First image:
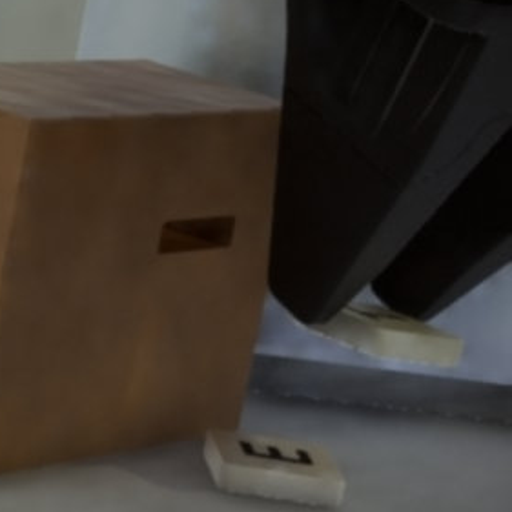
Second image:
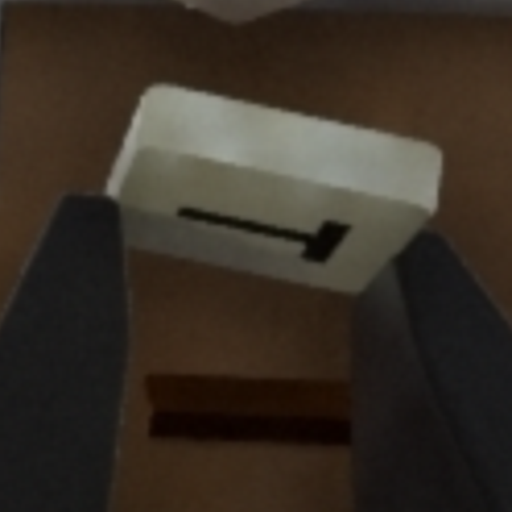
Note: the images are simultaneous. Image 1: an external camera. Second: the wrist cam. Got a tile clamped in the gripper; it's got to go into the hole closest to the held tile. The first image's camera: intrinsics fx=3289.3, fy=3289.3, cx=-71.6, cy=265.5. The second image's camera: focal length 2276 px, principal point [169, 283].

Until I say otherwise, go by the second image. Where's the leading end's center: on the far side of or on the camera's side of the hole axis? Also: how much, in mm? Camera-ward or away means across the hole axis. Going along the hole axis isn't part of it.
Far side, 5.4 mm
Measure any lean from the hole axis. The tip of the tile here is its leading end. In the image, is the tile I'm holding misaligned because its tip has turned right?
No
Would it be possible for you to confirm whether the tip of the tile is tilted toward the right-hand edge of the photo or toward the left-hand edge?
It is tilted toward the left-hand edge.
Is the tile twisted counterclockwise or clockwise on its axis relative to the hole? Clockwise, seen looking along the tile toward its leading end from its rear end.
Clockwise
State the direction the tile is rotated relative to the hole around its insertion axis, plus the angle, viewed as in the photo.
clockwise, 6.5°
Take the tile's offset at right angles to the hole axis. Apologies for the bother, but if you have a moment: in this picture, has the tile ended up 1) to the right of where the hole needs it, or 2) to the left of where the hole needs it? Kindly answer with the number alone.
2
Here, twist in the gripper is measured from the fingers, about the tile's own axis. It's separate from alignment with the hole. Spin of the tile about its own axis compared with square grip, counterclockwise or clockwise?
Clockwise
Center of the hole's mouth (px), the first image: [197, 234]
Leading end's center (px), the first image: [331, 311]
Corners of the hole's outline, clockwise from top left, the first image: [163, 221], [236, 215], [230, 247], [156, 254]
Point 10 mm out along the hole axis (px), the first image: [249, 252]
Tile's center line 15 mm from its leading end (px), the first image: [402, 340]
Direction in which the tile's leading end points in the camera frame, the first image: [-0.61, -0.27, 0.74]
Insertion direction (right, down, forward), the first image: [-0.75, -0.28, 0.60]
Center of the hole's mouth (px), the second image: [266, 409]
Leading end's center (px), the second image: [235, 240]
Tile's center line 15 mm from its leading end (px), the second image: [280, 167]
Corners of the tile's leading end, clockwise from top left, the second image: [106, 181], [373, 239], [364, 300], [95, 242]
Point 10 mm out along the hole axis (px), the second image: [265, 374]
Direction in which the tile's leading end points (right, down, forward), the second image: [-0.16, 0.29, 0.94]
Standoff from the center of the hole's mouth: 24.8 mm
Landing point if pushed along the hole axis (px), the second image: [240, 344]
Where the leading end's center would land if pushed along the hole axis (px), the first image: [199, 266]
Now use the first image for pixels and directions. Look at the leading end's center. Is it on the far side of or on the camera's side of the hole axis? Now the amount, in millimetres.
Far side, 3.5 mm
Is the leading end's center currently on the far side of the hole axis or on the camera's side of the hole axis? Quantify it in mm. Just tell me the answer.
Far side, 3.5 mm
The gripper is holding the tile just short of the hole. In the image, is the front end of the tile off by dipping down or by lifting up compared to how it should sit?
up
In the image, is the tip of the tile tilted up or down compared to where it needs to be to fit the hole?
up
